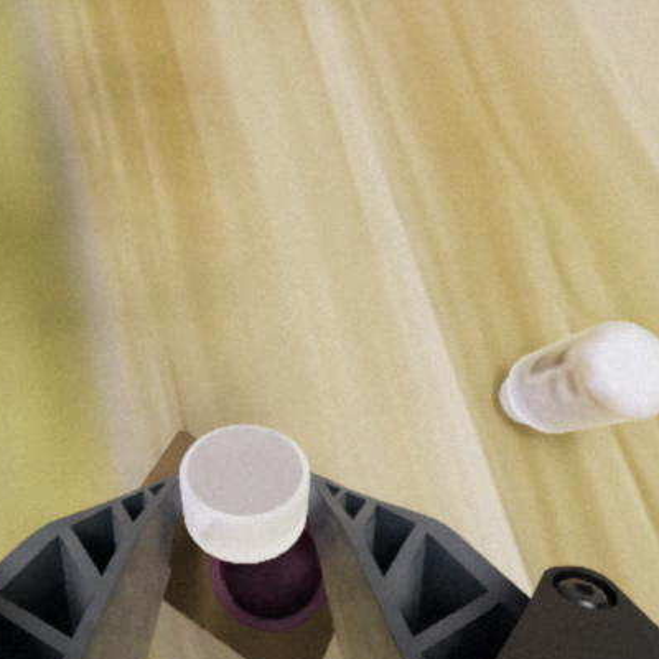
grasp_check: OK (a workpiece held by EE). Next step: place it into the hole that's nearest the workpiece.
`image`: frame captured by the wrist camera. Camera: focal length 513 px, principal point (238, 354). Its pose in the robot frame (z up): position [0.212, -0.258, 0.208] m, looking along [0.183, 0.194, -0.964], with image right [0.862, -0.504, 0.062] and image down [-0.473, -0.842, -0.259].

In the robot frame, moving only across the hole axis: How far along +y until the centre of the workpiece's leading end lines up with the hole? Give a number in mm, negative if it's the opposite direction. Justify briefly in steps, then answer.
Move right ≈ 2.9 mm, along [0.87, -0.47, 0.17]
Move down in the image ≈ 3.5 mm, along [-0.50, -0.81, 0.30]
y: 2.9 × -0.47 + 3.5 × -0.81 = -4.2 mm
So: -4.2
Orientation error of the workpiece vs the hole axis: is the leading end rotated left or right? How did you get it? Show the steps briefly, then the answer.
Leading end at (245, 510)
10 mm back along its center line: (244, 480)
If it were straight, that would be at (240, 496)
The difference has a component of 4.2 px right
At about 4.67 px/mm, that's 4.2 / 4.67 = 0.9 mm
Its back end leans asin(0.9 / 10) = 5° that way, so its leading end points left
So: left
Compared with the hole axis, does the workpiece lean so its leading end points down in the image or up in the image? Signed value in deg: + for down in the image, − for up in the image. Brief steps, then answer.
Leading end at (245, 510)
10 mm back along its center line: (244, 480)
If it were straight, that would be at (240, 496)
The difference has a component of 17.1 px up in the image
At about 4.61 px/mm, that's 17.1 / 4.61 = 3.7 mm
Its back end leans asin(3.7 / 10) = 22° that way, so its leading end points down in the image
So: 22
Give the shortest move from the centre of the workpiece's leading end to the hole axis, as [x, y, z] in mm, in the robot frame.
[0.8, -4.2, 1.6]
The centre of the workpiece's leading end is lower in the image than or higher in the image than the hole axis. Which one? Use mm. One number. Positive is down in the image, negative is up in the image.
-3.5
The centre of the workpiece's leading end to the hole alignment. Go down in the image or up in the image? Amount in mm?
3.5 mm down
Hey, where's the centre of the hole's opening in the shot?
(270, 561)
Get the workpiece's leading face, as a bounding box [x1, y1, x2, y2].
[184, 464, 306, 565]
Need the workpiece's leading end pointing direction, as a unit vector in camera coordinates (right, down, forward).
[0.02, 0.81, 0.58]
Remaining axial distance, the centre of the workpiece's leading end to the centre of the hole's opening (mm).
Can't tell exactly when looking along the axis: roughly 36 to 53 mm. A look from the side would settle it.
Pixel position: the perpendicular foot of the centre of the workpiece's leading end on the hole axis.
(258, 525)
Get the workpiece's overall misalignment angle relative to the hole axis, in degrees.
22
